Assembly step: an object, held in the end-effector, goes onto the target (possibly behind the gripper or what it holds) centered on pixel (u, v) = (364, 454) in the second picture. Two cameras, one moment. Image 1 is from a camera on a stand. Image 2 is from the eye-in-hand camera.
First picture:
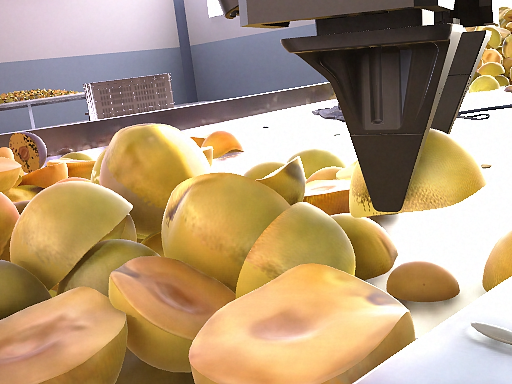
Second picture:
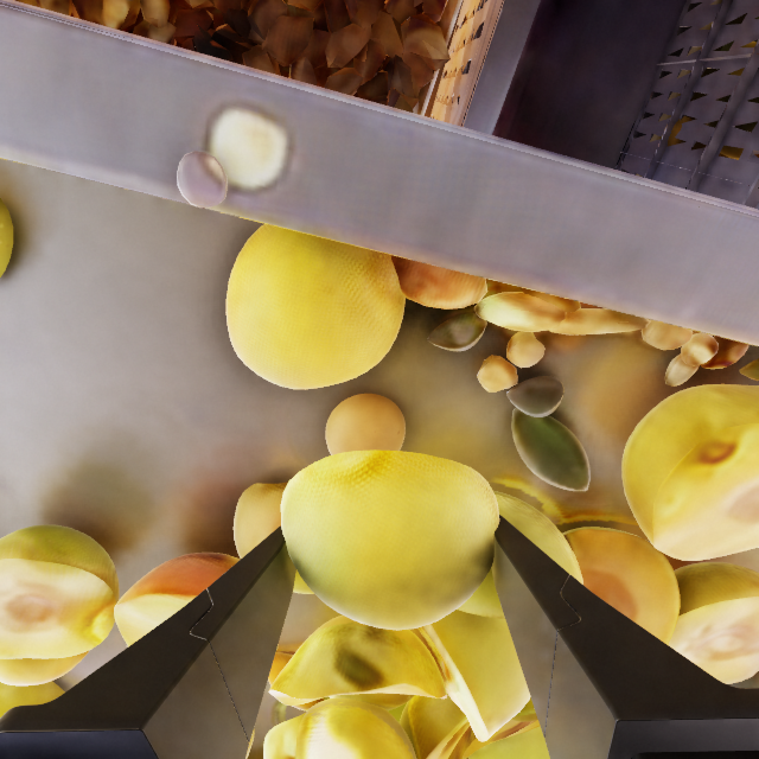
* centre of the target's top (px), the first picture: (419, 262)
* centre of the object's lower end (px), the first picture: (416, 199)
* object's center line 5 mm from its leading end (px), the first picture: (414, 188)
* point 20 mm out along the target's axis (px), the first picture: (416, 221)
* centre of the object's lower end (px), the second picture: (388, 514)
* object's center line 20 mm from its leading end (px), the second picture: (388, 575)
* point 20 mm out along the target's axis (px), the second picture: (363, 493)
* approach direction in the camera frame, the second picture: [0.00, -0.51, 0.86]
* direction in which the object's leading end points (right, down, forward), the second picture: [0.01, -0.61, 0.79]
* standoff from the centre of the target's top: 32.0 mm
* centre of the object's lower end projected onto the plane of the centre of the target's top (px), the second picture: (386, 447)
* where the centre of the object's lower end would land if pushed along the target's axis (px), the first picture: (421, 268)

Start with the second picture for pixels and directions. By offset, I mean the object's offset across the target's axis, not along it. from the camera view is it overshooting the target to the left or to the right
to the right

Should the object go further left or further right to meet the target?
left

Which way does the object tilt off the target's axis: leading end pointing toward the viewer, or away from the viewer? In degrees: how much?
7° toward

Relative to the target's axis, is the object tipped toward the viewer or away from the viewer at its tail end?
away

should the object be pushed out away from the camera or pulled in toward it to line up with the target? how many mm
pushed out away from the camera, 3.0 mm

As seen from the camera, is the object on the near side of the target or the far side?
near

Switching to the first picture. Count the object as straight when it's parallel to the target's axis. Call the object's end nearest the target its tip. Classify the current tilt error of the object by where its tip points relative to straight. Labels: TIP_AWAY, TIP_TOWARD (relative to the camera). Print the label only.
TIP_TOWARD

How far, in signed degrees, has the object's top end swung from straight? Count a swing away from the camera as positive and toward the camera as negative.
+3°
